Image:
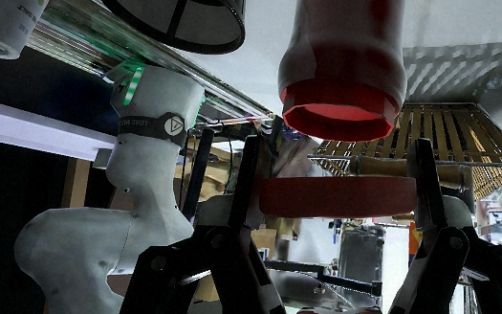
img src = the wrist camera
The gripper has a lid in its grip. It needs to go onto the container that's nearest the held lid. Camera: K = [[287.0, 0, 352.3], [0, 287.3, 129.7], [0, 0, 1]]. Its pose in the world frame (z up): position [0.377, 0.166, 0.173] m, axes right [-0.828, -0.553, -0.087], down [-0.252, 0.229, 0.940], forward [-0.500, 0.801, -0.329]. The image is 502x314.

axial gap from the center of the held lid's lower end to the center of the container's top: 30.6 mm
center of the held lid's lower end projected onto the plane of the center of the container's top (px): (345,113)
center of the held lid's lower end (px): (338,179)
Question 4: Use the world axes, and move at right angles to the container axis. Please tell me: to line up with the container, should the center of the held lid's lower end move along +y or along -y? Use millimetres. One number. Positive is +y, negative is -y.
+17.5
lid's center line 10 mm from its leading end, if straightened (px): (336,202)
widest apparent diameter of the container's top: 111 px
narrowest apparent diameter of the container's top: 38 px
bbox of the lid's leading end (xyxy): [260, 176, 415, 180]
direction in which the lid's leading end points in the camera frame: [-0.01, -0.98, 0.19]
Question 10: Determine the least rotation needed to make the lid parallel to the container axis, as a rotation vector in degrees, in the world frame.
[4, 9, 0]
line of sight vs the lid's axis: 88 degrees
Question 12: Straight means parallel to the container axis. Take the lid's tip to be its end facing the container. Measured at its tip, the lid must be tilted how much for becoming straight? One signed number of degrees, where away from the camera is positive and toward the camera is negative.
+8°
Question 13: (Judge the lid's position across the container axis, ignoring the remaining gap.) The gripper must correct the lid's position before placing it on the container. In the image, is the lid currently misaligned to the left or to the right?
To the right
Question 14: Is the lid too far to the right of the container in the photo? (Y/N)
Y
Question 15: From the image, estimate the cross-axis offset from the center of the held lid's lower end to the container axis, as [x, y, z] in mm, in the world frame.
[-6.3, 17.5, 0.0]
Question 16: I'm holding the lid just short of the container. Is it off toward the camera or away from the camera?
It's off toward the camera.
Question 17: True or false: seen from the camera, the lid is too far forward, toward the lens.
True
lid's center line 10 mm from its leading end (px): (338,202)
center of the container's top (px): (337,126)
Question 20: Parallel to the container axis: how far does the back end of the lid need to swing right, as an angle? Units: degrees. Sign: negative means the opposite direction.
-6
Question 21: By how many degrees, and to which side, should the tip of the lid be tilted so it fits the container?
6° to the right
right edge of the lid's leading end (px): (412,178)
